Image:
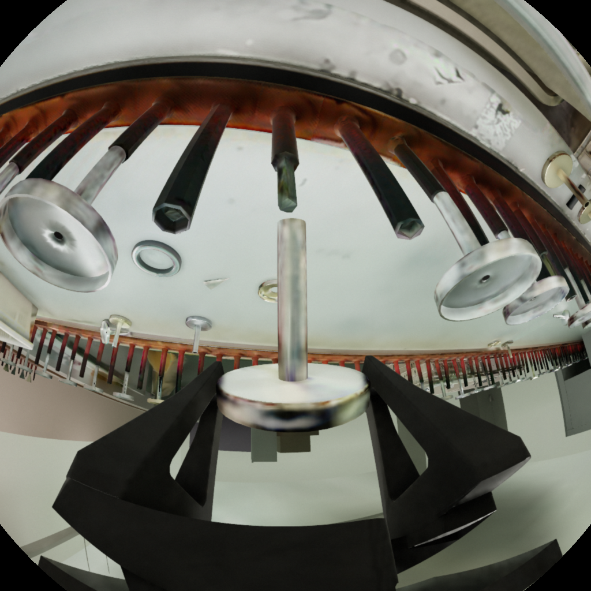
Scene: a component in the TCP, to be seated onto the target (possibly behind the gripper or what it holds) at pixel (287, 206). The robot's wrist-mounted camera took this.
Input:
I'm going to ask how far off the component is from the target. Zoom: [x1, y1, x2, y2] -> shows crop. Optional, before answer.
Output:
[240, 150, 370, 280]
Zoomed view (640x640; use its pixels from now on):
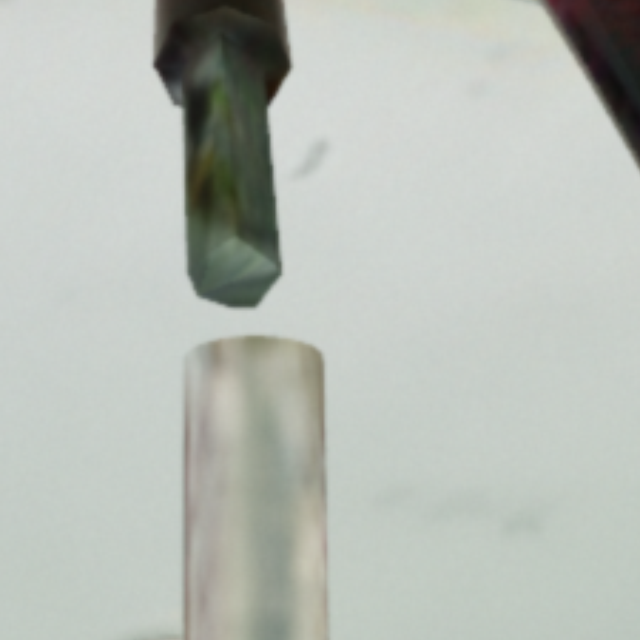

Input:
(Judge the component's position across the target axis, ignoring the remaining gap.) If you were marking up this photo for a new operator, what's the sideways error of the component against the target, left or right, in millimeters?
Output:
Right, 1.7 mm

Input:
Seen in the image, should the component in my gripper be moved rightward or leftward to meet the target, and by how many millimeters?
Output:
Leftward, 1.7 mm

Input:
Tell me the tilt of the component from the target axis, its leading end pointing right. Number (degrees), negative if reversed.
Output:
+1

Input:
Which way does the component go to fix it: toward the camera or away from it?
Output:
Toward the camera, 0.8 mm.

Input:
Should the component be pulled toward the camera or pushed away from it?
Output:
pulled

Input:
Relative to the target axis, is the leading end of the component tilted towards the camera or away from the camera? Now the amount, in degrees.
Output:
Towards, 28 deg

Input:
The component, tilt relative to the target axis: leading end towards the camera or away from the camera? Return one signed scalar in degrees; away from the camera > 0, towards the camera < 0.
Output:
-28
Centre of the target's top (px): (234, 280)
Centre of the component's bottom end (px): (253, 359)
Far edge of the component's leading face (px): (253, 381)
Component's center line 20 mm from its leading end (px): (255, 581)
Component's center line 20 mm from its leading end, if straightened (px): (257, 533)
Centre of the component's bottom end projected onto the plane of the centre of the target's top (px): (251, 286)
